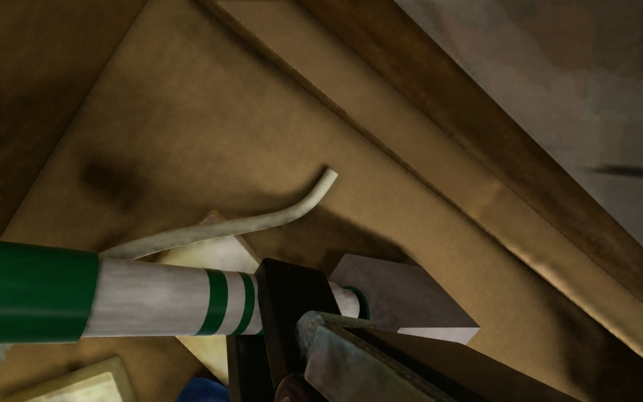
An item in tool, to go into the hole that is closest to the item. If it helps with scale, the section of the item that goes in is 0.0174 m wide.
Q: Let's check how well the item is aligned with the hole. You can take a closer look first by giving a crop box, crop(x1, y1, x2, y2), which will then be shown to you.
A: crop(150, 170, 380, 400)
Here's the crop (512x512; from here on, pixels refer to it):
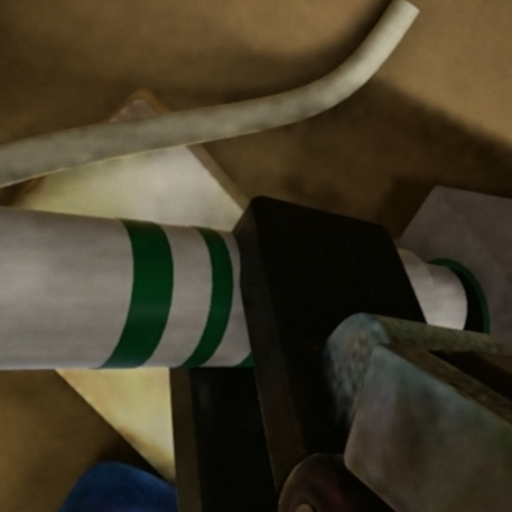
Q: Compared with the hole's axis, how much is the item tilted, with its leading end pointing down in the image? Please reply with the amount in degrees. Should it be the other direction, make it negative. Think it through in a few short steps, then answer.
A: Leading end at [437, 307]
50 mm back along its center line: [154, 293]
If it were straight, that would be at [154, 293]
The difference has a component of 0.1 px down in the image
At about 8.39 px/mm, that's 0.1 / 8.39 = 0.0 mm
Its back end leans asin(0.0 / 50) = 0° that way
Final answer: 0
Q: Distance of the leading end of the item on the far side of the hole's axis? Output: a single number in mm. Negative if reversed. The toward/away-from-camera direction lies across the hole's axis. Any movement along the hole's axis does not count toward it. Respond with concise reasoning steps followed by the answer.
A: Leading end at [437, 307], hole at [440, 324]
Gap along the axis ≈ 2.4 mm
Pushed straight in, it lands at [447, 307]
Its miss has a component of 6.8 px towards the camera
Scale that way ≈ 4.36 px/mm
Offset = 6.8 / 4.36 = 1.6 mm
Final answer: -1.6
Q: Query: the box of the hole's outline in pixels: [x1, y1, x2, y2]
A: [401, 266, 483, 386]
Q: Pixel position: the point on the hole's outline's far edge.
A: [401, 322]
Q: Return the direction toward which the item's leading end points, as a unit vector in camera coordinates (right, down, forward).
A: [0.75, 0.22, 0.63]
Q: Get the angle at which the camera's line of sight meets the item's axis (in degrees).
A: 45
